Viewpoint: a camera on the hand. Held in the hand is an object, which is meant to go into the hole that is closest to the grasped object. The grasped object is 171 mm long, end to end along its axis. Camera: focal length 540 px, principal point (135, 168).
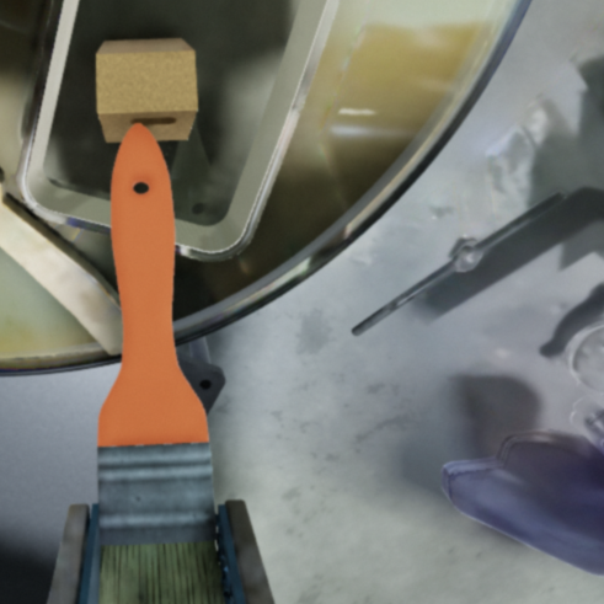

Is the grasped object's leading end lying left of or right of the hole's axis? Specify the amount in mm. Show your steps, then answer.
Leading end at (138, 125), hole at (153, 121)
Gap along the axis ≈ 1.4 mm
Pushed straight in, it lands at (137, 122)
Its miss has a component of 15.7 px left
Scale that way ≈ 2.55 px/mm
Offset = 15.7 / 2.55 = 6.2 mm
Answer: 6.2 mm left
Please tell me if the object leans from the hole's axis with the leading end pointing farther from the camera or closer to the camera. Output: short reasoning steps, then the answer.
If it were straight, the object would be seen about 75° from end-on
It's seen about 63° from end-on
Its rear end leans 75 - 63 = 12° closer to the camera, so its leading end points farther from the camera
Answer: farther
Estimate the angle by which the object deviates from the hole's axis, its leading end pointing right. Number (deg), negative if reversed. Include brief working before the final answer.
Leading end at (138, 125)
50 mm back along its center line: (144, 251)
If it were straight, that would be at (142, 254)
The difference has a component of 2.0 px right
At about 2.73 px/mm, that's 2.0 / 2.73 = 0.7 mm
Its rear end leans asin(0.7 / 50) = 1° that way, so its leading end points left
Answer: -1
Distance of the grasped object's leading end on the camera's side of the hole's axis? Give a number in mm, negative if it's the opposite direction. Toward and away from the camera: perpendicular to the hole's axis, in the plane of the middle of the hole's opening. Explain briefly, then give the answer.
Leading end at (138, 125), hole at (153, 121)
Gap along the axis ≈ 1.4 mm
Pushed straight in, it lands at (137, 122)
Its miss has a component of 0.2 px farther from the camera
Scale that way ≈ 0.69 px/mm
Offset = 0.2 / 0.69 = 0.3 mm
Answer: -0.3
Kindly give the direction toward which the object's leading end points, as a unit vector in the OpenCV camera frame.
[-0.04, -0.93, 0.37]
